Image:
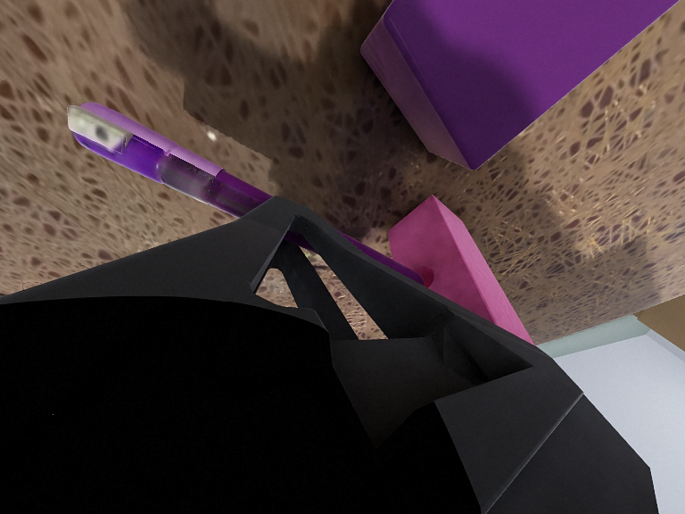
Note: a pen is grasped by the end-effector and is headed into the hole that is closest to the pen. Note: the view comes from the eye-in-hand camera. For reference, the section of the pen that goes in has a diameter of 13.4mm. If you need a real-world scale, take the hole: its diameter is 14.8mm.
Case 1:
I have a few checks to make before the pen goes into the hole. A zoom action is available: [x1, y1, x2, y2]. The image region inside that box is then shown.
[390, 250, 490, 350]
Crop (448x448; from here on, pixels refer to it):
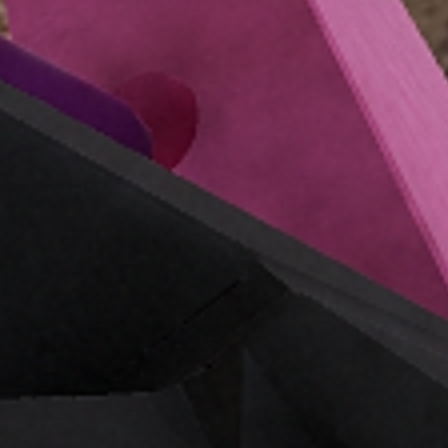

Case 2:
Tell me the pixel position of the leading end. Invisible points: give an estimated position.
[115, 159]

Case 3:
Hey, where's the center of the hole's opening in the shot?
[141, 128]

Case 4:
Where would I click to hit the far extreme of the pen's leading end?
[86, 141]

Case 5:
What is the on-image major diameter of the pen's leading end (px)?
101 px

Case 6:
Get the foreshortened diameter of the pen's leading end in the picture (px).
72 px

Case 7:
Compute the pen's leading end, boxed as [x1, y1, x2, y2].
[77, 112, 156, 208]

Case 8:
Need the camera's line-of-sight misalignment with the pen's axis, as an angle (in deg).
48°

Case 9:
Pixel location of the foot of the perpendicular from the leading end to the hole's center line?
[132, 123]

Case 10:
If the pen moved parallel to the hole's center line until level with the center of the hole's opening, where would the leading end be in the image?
[124, 164]

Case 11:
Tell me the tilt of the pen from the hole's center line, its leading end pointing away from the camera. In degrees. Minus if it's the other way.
-4

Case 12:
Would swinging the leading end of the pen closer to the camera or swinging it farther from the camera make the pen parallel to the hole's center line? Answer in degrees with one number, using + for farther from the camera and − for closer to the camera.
4

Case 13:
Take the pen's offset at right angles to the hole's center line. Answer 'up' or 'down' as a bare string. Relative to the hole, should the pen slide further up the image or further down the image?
up

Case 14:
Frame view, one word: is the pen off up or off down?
down
